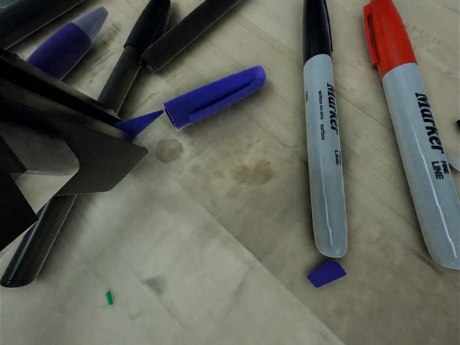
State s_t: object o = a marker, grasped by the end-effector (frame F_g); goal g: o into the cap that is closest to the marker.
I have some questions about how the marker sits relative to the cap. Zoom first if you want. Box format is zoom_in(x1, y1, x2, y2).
zoom_in(110, 50, 210, 150)
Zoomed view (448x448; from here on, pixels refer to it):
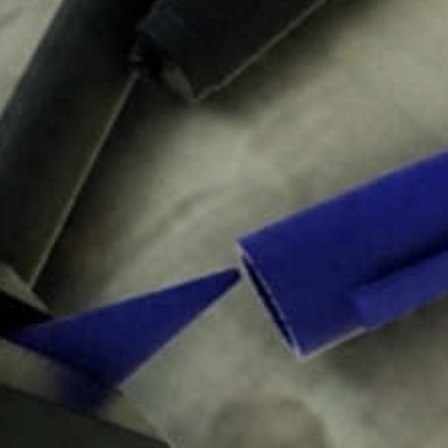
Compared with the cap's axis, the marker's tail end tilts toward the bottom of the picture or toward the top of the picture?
down
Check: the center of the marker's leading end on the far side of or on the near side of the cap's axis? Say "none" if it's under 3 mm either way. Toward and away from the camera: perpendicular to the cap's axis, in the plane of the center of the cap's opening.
none
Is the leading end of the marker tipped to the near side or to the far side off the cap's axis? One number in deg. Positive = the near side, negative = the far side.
-12.2
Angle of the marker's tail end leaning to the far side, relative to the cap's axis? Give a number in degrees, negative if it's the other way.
-12.2
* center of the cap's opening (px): x=268, y=302
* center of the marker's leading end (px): x=239, y=272
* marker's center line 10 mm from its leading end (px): x=138, y=328
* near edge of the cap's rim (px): x=273, y=301
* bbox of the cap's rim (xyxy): [241, 253, 295, 349]
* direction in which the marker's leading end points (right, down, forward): [0.69, -0.61, 0.38]
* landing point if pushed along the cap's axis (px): x=250, y=267
